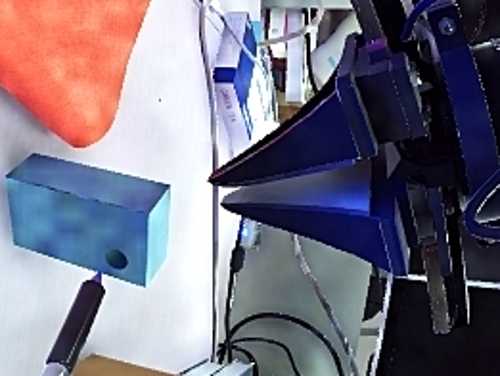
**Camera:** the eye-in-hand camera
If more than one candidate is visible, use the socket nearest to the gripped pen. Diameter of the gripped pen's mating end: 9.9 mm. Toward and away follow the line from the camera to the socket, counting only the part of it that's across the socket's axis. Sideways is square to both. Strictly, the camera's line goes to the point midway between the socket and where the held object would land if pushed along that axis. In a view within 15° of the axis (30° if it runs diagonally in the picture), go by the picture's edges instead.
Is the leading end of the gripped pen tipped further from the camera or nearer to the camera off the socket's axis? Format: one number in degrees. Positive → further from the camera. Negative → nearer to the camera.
+6

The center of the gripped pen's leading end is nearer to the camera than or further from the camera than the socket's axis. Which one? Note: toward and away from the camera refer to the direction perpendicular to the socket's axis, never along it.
nearer

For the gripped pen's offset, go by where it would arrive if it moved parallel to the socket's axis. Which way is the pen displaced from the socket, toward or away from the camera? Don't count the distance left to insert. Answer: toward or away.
toward

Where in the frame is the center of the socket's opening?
(116, 259)

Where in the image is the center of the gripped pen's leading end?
(100, 272)

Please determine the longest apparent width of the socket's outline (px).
25

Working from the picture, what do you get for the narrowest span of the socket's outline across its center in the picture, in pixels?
17

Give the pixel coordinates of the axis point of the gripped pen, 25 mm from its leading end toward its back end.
(81, 315)

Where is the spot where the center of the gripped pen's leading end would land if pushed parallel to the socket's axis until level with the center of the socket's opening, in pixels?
(116, 250)

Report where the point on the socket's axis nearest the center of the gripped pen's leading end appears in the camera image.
(99, 280)
